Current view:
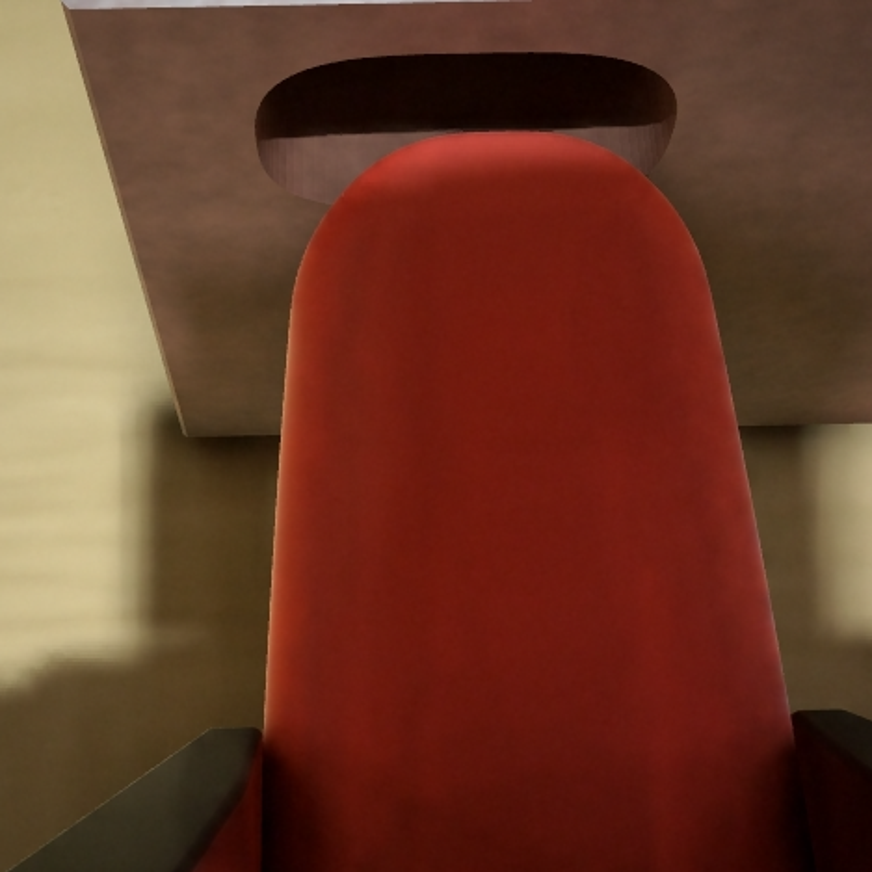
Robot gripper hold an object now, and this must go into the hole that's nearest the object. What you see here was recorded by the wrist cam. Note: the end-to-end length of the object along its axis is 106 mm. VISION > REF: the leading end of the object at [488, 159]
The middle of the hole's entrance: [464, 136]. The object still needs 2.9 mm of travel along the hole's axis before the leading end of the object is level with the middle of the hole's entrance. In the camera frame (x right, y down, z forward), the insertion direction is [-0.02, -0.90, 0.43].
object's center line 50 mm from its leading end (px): [523, 745]
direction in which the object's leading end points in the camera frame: [-0.03, -0.95, 0.31]
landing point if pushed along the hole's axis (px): [486, 131]
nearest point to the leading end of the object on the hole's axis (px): [465, 164]
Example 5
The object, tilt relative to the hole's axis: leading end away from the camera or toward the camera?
toward
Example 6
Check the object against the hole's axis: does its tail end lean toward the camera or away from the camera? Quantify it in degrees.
away, 8 deg
